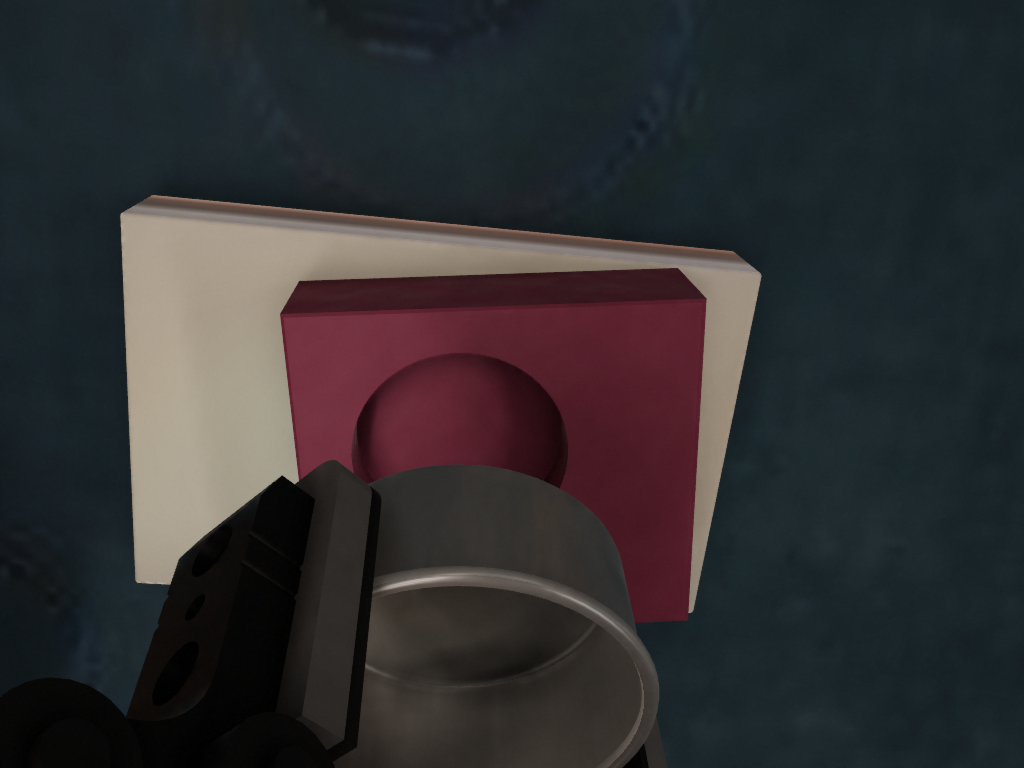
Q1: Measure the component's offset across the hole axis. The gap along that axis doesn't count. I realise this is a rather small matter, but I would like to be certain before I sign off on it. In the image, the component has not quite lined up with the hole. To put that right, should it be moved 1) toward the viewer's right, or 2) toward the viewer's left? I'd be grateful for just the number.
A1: 1
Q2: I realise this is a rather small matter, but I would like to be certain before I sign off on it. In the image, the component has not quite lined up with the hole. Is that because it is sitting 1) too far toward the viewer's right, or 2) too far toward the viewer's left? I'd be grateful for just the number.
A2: 2
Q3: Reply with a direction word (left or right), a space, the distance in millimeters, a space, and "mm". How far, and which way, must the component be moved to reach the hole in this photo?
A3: right 0.6 mm
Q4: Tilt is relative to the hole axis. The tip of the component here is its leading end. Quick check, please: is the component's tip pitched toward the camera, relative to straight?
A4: Yes
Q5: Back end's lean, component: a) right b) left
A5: b
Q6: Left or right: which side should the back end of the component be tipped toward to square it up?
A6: Right
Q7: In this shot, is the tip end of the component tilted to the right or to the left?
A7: It's tilted to the right.
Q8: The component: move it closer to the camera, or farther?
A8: Farther
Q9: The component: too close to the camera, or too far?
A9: Too close
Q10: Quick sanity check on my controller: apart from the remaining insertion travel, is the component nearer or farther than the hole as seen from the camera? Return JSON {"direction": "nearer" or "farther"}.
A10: {"direction": "nearer"}
